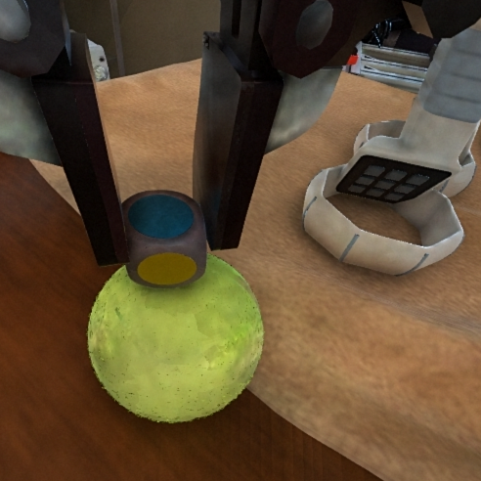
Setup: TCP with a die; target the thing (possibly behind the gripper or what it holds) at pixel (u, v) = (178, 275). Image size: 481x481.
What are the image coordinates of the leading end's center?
(165, 262)
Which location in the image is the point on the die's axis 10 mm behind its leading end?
(164, 239)
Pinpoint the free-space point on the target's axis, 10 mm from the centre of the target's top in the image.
(178, 251)
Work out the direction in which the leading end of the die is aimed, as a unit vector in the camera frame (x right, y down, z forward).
[-0.10, 0.49, 0.86]
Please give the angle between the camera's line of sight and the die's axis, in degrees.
36
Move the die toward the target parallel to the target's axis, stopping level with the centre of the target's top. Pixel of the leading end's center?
(165, 269)
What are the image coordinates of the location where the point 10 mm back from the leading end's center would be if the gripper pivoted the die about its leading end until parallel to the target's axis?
(164, 236)
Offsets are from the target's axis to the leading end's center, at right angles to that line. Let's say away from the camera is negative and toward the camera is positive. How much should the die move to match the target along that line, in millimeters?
+2.7 mm
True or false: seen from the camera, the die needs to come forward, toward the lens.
True
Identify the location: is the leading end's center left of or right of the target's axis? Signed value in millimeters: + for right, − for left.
-3.8
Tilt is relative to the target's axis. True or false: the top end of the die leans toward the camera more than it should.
True
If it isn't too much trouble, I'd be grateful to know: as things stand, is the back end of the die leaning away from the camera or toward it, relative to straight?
Toward
